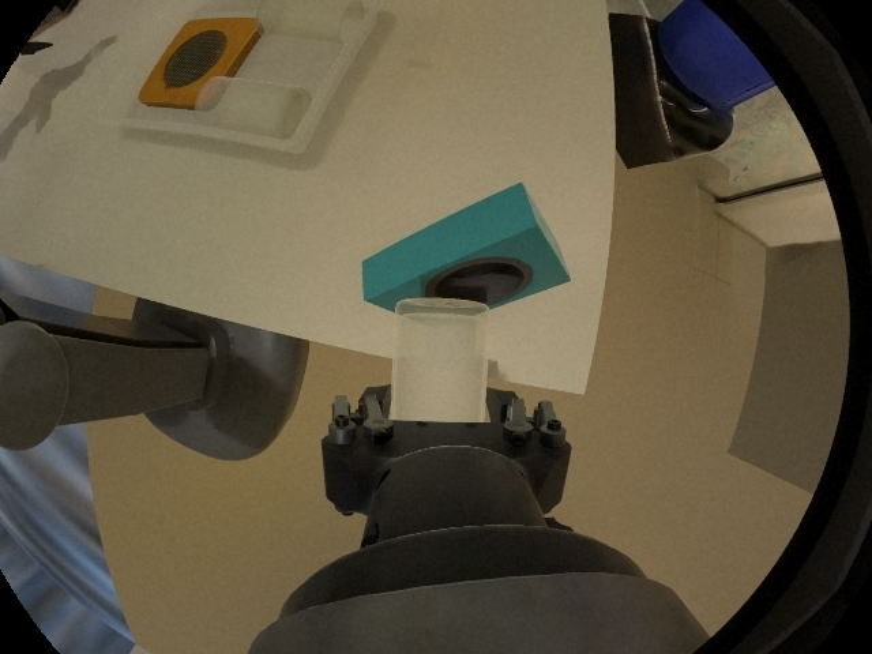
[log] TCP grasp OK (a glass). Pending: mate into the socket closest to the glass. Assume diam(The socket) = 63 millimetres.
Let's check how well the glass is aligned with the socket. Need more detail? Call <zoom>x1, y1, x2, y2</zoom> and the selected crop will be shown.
<zoom>270, 160, 600, 490</zoom>
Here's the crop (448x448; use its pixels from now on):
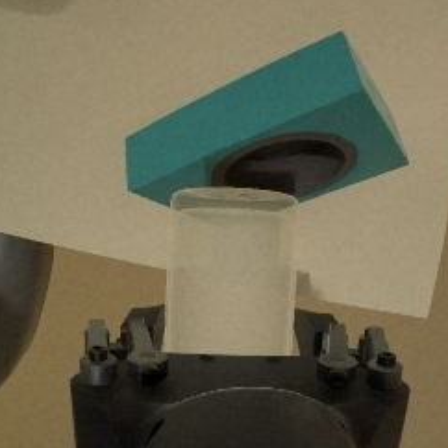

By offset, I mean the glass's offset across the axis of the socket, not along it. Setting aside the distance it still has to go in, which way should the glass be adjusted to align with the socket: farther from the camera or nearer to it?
Farther

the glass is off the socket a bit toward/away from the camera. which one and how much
toward, 6.7 mm

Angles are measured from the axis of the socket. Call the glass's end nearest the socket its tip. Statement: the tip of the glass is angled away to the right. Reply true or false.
true

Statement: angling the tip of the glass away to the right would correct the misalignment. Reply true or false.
false

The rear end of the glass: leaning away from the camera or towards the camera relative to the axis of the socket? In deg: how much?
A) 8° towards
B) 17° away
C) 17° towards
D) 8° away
B

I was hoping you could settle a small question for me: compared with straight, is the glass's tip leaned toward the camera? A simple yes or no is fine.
Yes
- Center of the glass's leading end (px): [235, 194]
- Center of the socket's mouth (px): [285, 171]
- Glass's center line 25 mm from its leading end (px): [232, 245]
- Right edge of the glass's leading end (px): [296, 197]
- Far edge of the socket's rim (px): [286, 195]
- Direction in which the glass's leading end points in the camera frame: [0.05, -1.00, 0.04]
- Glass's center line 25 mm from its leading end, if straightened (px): [243, 242]
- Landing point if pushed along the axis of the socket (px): [232, 175]
